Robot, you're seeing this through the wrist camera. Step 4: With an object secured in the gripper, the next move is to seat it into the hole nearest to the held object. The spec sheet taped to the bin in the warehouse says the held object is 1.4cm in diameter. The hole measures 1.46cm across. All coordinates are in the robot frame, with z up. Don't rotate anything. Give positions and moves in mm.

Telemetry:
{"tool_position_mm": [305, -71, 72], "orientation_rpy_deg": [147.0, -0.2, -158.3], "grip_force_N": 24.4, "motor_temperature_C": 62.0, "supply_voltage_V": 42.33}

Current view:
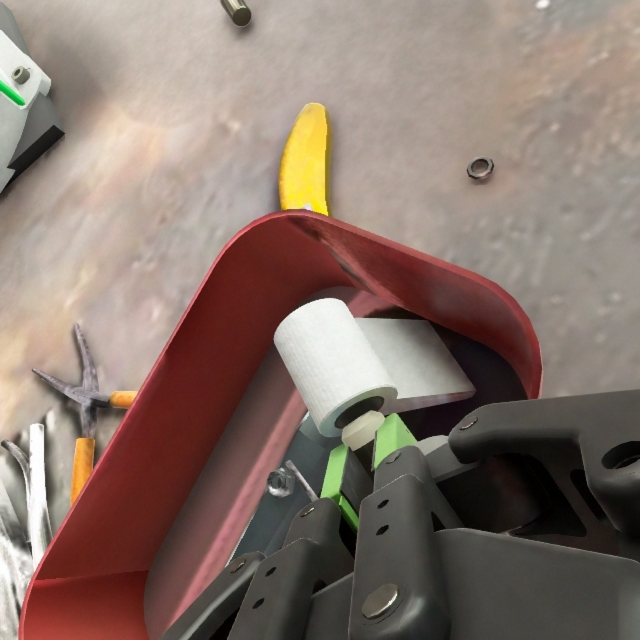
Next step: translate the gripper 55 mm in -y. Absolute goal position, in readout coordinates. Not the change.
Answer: [305, -126, 72]
